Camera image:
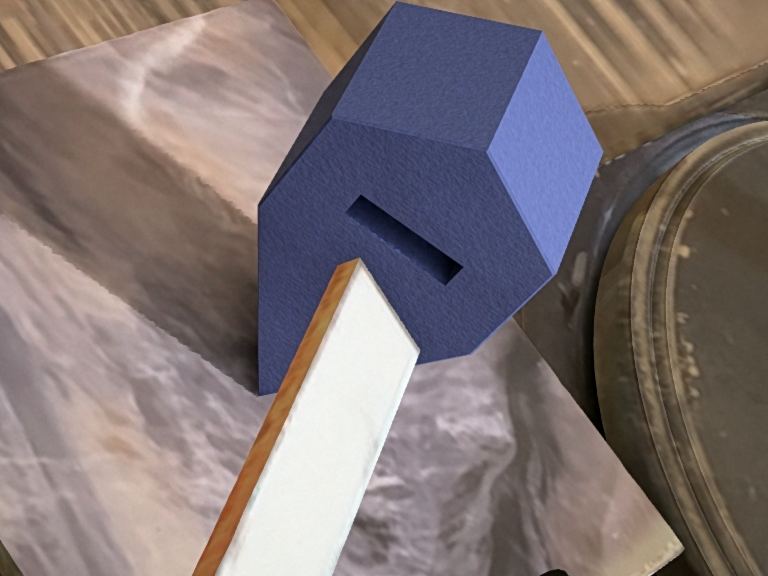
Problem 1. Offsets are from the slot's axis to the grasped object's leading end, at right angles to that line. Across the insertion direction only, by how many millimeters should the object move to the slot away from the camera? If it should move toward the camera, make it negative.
+4 mm
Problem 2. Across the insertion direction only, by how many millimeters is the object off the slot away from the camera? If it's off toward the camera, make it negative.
-4 mm
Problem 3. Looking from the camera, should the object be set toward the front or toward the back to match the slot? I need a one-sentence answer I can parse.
It should be set toward the back.
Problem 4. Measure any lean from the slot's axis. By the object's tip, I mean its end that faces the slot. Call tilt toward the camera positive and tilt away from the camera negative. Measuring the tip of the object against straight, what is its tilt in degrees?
-4°
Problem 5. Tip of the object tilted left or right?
Left
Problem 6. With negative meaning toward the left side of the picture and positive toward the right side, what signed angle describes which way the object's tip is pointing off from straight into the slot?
-2°
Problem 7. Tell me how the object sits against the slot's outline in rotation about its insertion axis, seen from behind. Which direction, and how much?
Clockwise, 27 degrees
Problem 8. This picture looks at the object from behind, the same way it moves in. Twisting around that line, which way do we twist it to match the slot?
Counterclockwise.
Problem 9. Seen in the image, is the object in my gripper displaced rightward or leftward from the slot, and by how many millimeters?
Rightward, 2 mm
